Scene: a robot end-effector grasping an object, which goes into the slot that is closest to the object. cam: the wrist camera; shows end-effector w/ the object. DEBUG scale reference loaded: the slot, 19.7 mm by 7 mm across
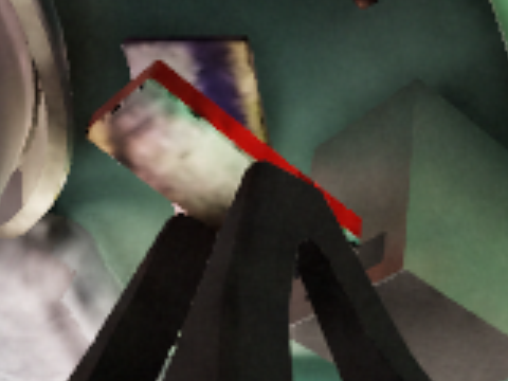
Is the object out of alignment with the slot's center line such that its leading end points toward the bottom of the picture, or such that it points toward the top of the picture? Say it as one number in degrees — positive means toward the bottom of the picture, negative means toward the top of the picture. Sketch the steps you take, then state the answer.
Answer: Leading end at (324, 253)
30 mm back along its center line: (198, 159)
If it were straight, that would be at (194, 164)
The difference has a component of 6.5 px toward the top of the picture
At about 5.96 px/mm, that's 6.5 / 5.96 = 1.1 mm
Its tail end leans asin(1.1 / 30) = 2° that way, so its leading end points toward the bottom of the picture
=> +2

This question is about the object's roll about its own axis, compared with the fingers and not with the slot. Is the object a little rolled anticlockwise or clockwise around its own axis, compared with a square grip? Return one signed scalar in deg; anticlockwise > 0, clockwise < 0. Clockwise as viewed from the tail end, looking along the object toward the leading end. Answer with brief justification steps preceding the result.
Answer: Across its leading end, its midline runs from (288, 274) to (363, 231)
Square in the fingers, that would run from (288, 274) to (363, 231)
So it's rolled about 0°
=> 0

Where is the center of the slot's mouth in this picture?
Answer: (344, 267)

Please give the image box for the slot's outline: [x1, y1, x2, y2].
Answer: [304, 230, 386, 302]

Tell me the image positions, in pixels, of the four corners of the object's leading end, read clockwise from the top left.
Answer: (290, 262), (364, 218), (362, 243), (286, 286)

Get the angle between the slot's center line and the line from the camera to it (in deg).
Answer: 59°

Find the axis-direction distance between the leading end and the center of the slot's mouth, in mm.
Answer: 4.1 mm

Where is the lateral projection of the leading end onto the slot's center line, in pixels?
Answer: (328, 256)

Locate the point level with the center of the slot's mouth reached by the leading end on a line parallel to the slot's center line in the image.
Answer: (341, 264)
